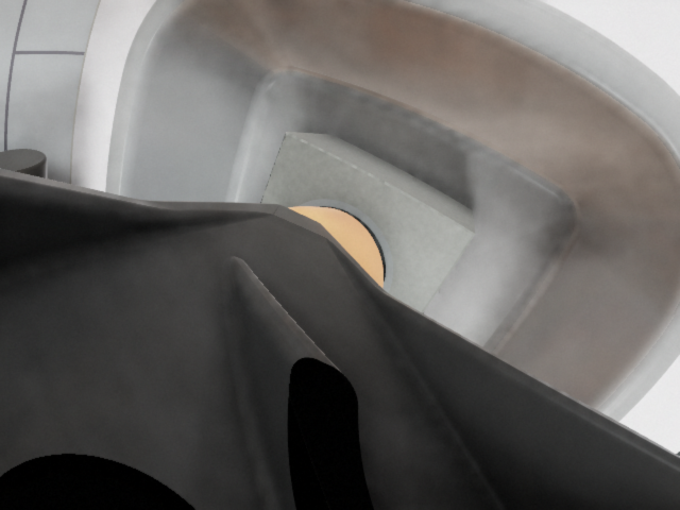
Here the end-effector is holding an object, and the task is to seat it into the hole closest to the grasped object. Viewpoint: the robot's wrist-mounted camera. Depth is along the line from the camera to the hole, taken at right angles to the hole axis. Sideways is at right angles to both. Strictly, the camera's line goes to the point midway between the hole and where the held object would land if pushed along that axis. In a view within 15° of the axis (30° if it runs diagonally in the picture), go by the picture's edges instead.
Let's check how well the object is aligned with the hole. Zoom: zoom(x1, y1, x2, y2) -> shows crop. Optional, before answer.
zoom(200, 110, 470, 380)
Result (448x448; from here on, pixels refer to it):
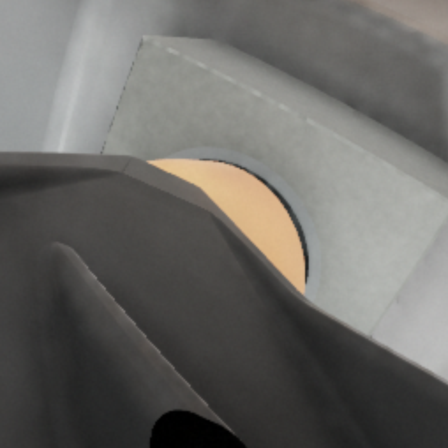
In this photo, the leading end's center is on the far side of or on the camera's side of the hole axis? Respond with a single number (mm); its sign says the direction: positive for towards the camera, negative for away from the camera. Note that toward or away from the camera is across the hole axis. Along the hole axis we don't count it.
4.3
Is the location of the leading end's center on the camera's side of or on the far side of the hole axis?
camera's side
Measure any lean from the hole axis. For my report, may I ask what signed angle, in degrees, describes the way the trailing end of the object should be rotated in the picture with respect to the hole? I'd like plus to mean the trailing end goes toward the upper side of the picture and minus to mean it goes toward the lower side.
-10.9°
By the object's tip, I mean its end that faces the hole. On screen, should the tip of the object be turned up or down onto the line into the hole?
up
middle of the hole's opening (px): (214, 254)
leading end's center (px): (205, 268)
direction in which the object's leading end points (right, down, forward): [0.43, -0.11, 0.89]
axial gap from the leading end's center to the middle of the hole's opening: 12.6 mm
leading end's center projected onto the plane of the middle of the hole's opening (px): (232, 245)
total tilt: 11.8°
